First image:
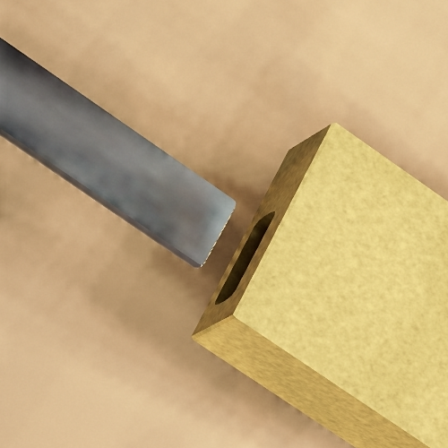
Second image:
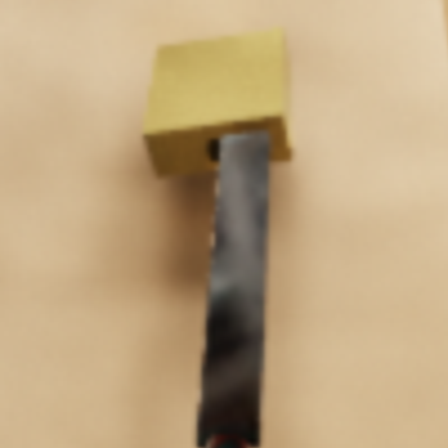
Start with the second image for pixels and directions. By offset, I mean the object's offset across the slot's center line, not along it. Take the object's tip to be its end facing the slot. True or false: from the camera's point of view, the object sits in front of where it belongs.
True
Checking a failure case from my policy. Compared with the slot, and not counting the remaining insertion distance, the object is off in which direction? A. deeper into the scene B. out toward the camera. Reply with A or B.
B
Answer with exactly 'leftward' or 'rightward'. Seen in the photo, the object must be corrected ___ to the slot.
leftward
